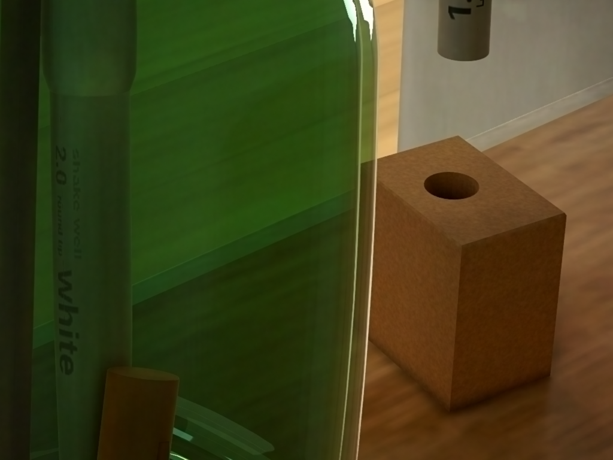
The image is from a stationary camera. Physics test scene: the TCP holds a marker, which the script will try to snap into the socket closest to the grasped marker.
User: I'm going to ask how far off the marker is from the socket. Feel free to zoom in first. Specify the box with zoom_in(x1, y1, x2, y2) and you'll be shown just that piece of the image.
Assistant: zoom_in(250, 0, 570, 320)
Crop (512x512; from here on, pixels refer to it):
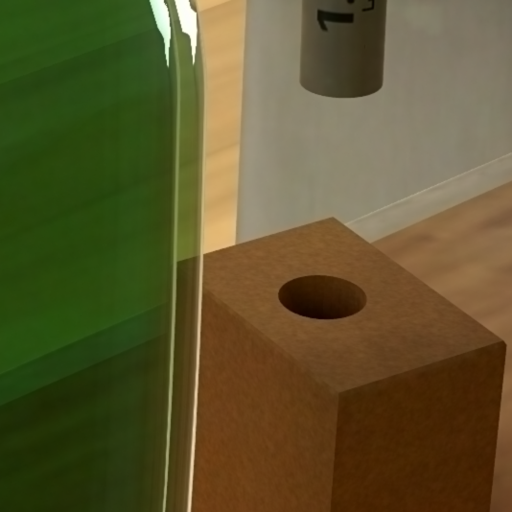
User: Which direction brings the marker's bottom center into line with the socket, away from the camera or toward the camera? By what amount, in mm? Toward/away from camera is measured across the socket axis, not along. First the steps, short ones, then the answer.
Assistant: Bottom at [340, 83], socket at [322, 297]
Gap along the axis ≈ 29.8 mm
Pushed straight in, it lands at [327, 279]
Its miss has a component of 18.4 px away from the camera
Scale that way ≈ 3.64 px/mm
Offset = 18.4 / 3.64 = 5.1 mm
So: toward, 5.1 mm
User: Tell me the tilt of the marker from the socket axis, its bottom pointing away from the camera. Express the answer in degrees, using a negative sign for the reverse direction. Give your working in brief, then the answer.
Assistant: If it were straight, the marker would be seen about 64° from end-on
It's seen about 69° from end-on
Its upper end leans 69 - 64 = 5° away from the camera, so its bottom points toward the camera
So: -5
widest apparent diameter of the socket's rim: 89 px
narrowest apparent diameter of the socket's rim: 44 px
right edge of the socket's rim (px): [367, 300]
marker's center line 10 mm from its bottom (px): [344, 12]
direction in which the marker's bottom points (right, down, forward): [-0.01, 0.90, 0.43]
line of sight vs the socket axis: 60 degrees
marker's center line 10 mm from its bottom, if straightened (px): [345, 15]
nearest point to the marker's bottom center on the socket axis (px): [336, 100]
